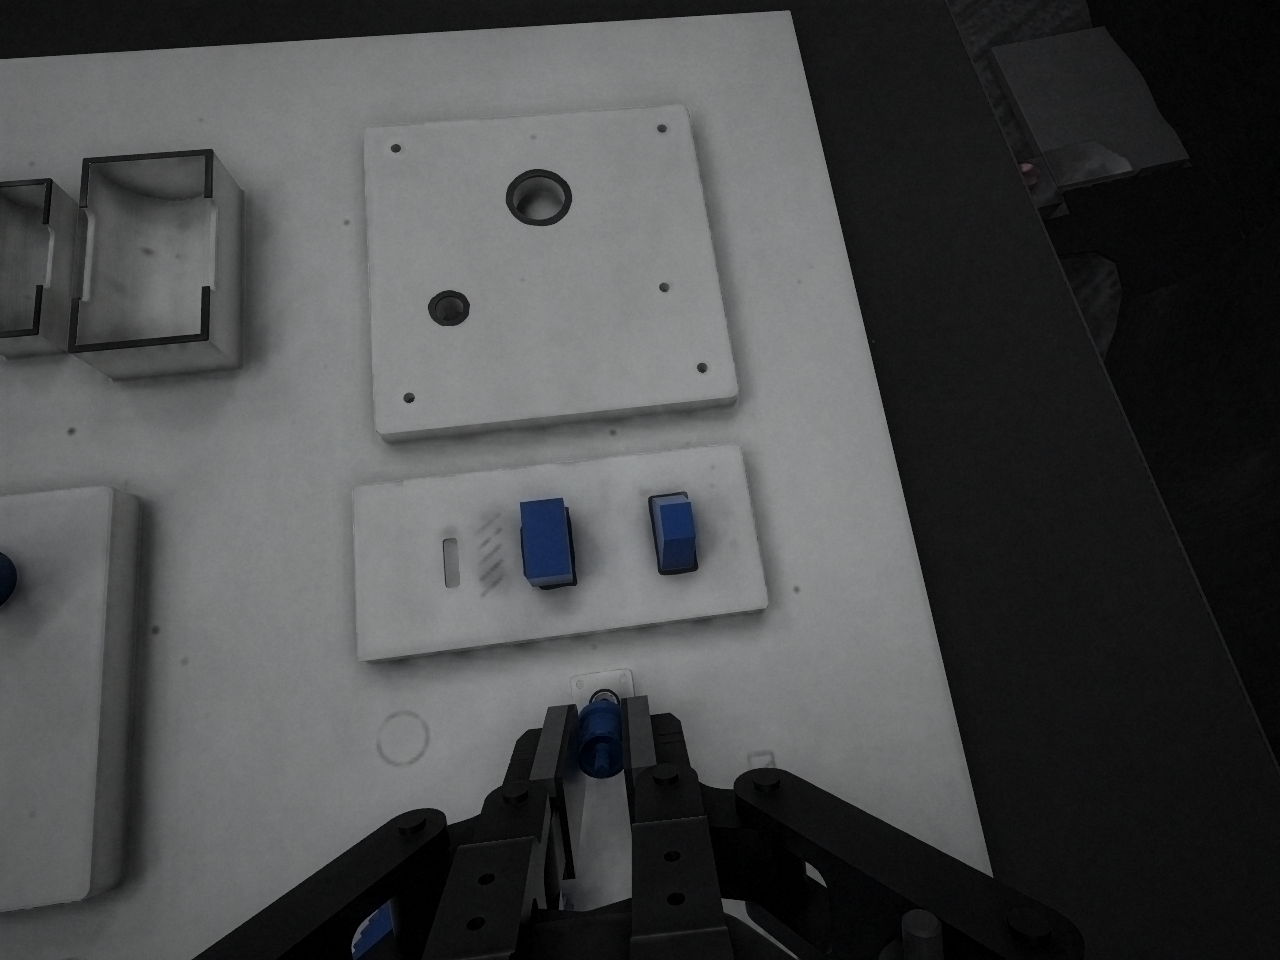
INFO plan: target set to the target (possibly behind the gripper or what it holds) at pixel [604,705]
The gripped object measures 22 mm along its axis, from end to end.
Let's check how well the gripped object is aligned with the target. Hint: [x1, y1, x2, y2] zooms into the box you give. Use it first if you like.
[530, 650, 670, 790]
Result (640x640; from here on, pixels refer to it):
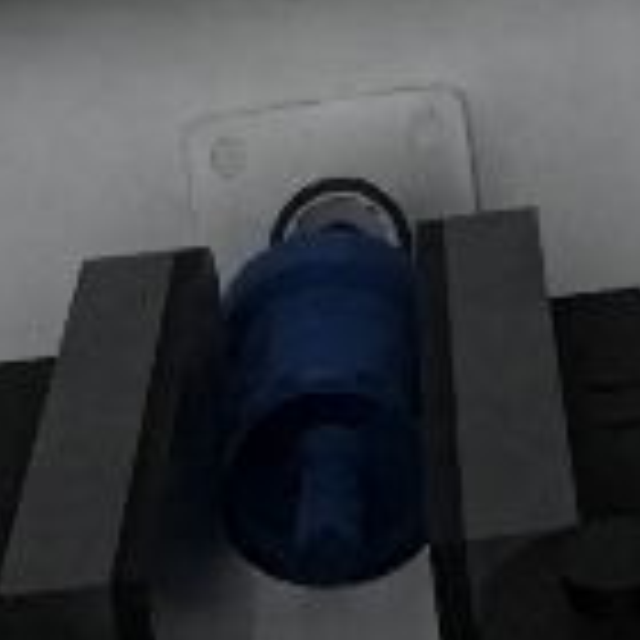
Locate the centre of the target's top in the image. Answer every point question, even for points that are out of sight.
[340, 253]
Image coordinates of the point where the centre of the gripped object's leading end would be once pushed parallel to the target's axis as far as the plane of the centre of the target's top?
[332, 334]
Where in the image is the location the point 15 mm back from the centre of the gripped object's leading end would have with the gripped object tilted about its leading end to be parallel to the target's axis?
[332, 354]
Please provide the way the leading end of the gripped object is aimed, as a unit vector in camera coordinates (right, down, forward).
[-0.04, -0.18, 0.98]
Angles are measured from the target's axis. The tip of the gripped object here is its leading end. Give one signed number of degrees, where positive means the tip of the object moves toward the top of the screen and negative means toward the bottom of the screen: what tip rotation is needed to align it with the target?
-26
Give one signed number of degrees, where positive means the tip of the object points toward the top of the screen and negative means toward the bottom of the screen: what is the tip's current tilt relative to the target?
26
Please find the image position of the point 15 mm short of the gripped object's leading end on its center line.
[329, 487]
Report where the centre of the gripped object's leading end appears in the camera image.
[332, 338]
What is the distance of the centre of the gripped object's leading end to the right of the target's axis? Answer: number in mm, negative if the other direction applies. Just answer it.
-0.4
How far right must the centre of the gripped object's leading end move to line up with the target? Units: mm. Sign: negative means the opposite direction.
0.4
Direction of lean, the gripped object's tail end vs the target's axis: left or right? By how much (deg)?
0°
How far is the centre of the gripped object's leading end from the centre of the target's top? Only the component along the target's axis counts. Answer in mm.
Can't tell exactly from nearly end-on: roughly 0 to 12 mm. A side view would settle it.
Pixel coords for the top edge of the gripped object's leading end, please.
[333, 225]
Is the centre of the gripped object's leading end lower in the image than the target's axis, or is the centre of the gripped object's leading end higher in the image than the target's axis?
lower
